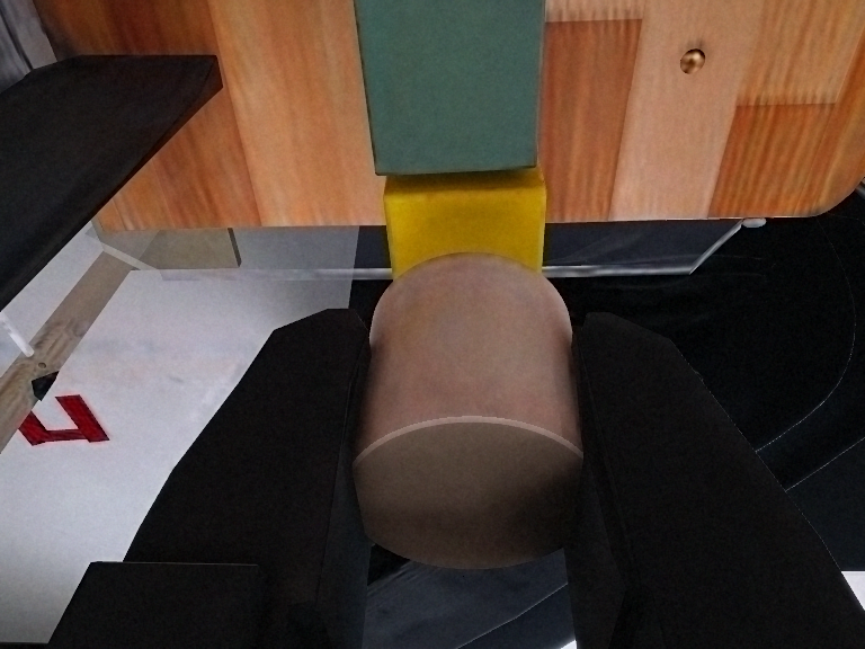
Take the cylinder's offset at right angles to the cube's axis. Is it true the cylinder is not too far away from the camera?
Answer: Yes
